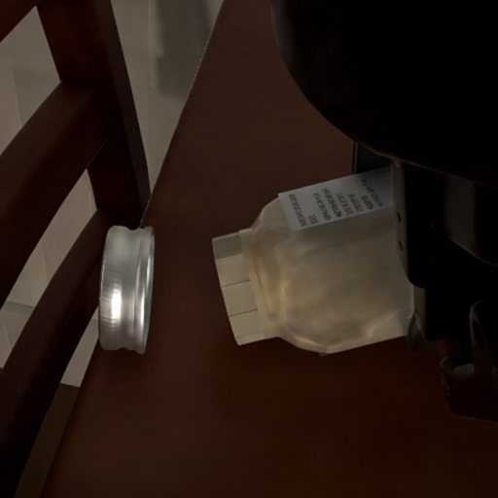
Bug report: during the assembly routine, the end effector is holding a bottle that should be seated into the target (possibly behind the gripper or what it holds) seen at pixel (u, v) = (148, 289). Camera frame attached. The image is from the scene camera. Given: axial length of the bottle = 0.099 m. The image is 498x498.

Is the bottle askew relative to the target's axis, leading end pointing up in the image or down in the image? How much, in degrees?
Down, 18 deg
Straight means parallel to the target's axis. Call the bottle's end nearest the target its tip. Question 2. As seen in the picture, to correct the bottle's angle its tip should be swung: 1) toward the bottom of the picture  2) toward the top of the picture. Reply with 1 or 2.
2
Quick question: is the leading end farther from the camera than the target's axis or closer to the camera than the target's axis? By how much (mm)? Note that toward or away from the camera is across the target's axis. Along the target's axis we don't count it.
Unclear from this view: probably between 10.0 mm closer and 14.0 mm farther. I'd look again from closer, or from another side.
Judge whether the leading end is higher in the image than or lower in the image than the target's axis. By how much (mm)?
Higher, 1.1 mm
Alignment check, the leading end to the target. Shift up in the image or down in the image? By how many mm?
Down, 1.1 mm
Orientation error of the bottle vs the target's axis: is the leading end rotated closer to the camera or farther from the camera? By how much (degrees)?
Farther, 6 deg
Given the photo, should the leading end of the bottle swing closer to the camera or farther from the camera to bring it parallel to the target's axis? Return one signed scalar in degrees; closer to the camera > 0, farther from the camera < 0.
6
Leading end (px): (225, 291)
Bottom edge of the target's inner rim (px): (144, 345)
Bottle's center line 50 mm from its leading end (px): (377, 253)
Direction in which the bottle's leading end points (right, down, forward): [-0.97, 0.24, 0.01]
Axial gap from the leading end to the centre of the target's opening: 24.5 mm
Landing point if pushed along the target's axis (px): (148, 286)
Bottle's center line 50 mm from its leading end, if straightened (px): (379, 301)
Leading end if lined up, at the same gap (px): (224, 294)
